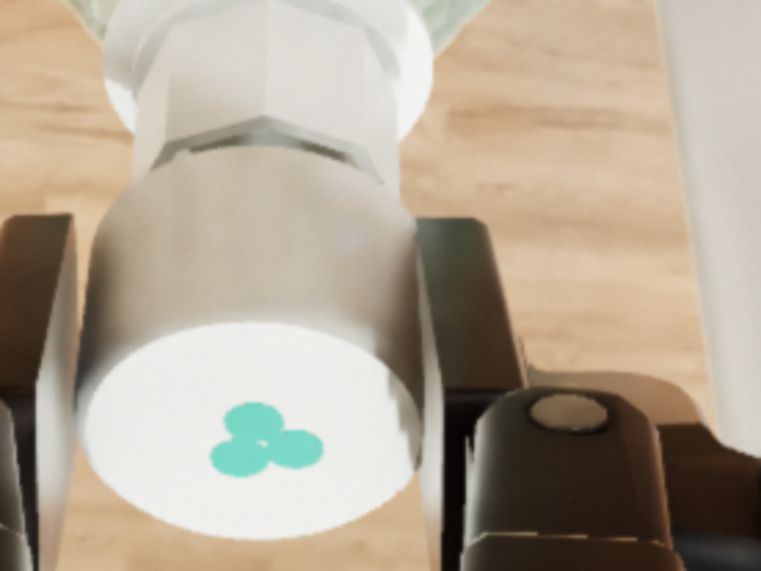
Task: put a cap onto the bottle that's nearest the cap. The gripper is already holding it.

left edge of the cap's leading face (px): (89, 266)
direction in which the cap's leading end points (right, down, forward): [0.00, -0.72, 0.69]
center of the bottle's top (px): (265, 214)
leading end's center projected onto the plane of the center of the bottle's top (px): (262, 213)
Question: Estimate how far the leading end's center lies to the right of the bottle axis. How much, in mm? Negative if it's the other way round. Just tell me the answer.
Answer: 0
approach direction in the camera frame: [0.01, -0.77, 0.64]
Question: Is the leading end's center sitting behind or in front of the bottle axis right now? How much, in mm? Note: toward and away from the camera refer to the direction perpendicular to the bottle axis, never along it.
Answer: 0 mm
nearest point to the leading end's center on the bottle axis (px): (262, 273)
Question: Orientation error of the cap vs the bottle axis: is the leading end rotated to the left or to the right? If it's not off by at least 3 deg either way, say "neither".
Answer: neither
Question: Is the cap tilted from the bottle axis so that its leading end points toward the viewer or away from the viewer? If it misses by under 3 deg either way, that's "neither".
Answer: away
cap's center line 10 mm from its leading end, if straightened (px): (255, 361)
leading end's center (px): (259, 273)
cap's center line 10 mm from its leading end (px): (256, 356)
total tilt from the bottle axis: 4.1 deg
